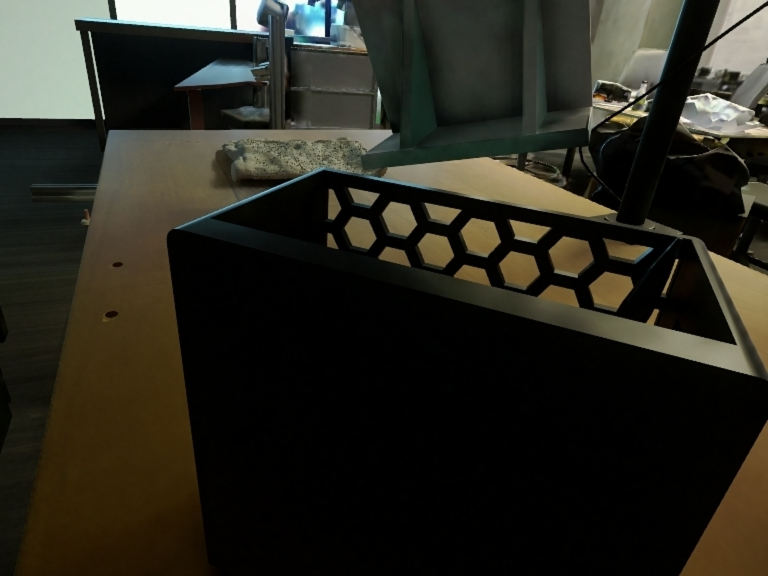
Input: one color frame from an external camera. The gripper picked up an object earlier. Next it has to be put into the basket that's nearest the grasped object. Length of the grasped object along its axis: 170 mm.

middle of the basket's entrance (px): (464, 229)
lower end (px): (478, 144)
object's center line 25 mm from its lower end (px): (466, 40)
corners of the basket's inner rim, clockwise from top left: (208, 218), (323, 170), (691, 239), (738, 346)
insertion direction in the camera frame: [-0.08, 0.89, 0.46]
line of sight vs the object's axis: 78 degrees
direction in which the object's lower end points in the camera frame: [0.20, 0.87, 0.44]
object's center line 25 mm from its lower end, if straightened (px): (495, 38)
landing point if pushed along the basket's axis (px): (464, 228)
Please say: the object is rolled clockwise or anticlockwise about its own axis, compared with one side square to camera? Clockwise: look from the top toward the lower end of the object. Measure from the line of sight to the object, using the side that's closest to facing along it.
clockwise
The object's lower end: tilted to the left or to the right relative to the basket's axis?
right
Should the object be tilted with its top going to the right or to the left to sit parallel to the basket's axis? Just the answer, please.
right
